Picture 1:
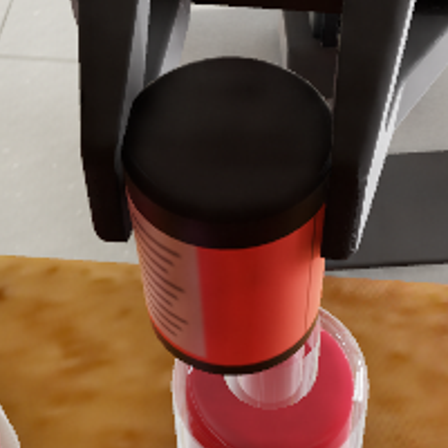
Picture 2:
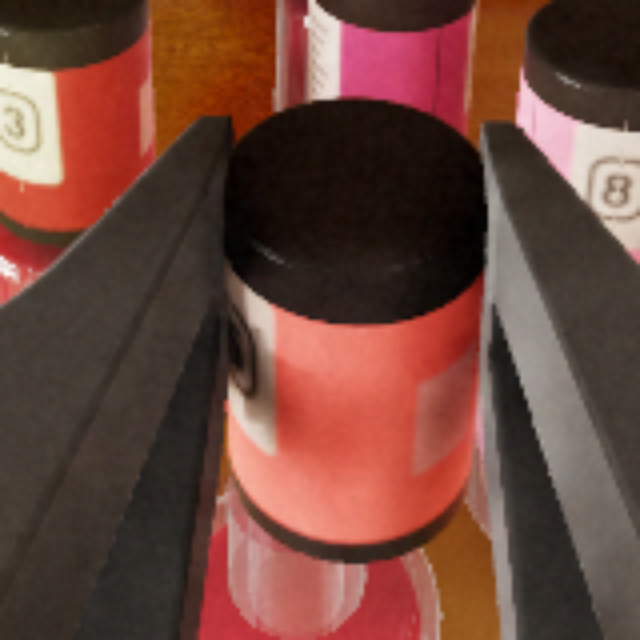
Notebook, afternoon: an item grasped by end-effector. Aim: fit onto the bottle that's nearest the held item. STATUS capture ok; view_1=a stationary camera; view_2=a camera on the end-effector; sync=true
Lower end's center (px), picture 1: (233, 299)
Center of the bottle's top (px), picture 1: (270, 324)
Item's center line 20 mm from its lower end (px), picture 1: (230, 201)
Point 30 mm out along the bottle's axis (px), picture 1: (272, 178)
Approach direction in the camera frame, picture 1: [0.03, 0.59, 0.81]
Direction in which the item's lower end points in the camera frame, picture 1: [0.02, 0.60, 0.80]
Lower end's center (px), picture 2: (349, 455)
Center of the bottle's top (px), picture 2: (297, 490)
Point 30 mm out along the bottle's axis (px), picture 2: (299, 233)
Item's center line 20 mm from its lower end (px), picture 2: (353, 285)
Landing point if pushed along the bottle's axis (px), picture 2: (348, 495)
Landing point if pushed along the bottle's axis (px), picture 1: (234, 319)

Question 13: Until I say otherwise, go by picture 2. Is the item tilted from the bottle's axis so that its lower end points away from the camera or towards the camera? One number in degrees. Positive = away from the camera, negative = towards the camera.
1

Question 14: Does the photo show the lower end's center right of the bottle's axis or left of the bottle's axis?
Right

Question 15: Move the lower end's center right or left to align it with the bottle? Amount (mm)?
4.7 mm left

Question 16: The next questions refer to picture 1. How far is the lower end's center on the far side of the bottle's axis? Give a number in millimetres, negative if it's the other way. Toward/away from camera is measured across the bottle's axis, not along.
0.7
